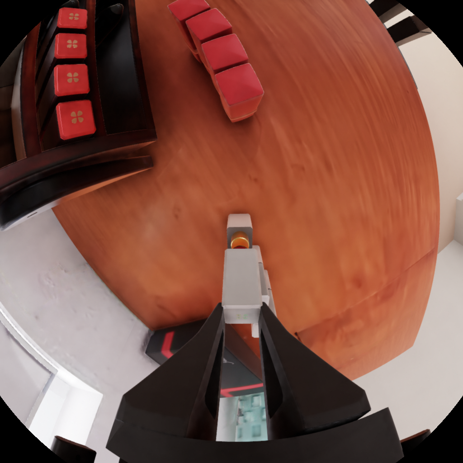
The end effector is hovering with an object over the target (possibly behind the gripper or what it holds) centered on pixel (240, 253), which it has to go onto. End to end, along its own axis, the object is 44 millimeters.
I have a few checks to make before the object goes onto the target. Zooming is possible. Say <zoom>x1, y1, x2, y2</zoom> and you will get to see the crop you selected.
<zoom>200, 220, 310, 330</zoom>
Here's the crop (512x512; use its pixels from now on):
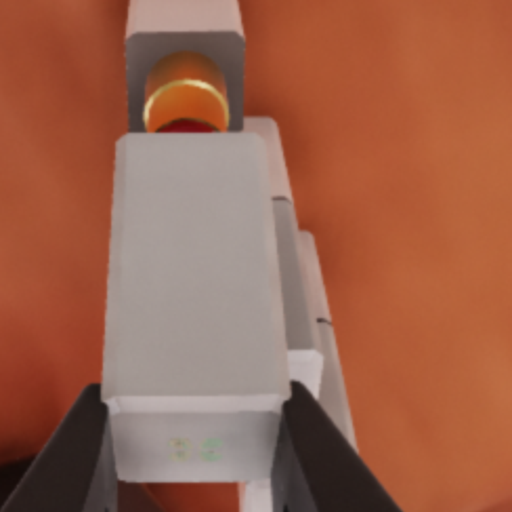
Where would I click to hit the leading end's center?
x=190, y=184
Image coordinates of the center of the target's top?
x=187, y=153
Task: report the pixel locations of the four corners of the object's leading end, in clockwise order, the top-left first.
x=115, y=132, x=266, y=131, x=256, y=230, x=121, y=231
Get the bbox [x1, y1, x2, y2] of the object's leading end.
[115, 131, 266, 231]
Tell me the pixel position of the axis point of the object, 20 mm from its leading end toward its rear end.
x=192, y=292
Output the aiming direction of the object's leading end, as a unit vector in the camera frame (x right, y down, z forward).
[0.02, -0.62, 0.79]
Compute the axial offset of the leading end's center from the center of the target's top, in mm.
9.0
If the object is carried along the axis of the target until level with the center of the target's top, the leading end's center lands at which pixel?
x=189, y=154
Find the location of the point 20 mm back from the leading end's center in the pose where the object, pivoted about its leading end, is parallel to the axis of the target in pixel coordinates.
x=192, y=266
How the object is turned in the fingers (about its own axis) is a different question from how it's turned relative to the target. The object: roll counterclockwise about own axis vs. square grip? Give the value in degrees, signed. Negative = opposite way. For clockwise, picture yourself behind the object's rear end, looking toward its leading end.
-1
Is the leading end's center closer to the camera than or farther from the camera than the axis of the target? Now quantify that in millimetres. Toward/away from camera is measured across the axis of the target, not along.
0.0 mm
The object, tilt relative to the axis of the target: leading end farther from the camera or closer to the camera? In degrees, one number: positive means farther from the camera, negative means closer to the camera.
-14
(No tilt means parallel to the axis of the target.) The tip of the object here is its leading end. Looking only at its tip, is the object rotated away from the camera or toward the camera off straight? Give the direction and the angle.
Toward the camera, 14°
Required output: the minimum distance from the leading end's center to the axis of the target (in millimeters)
0.2
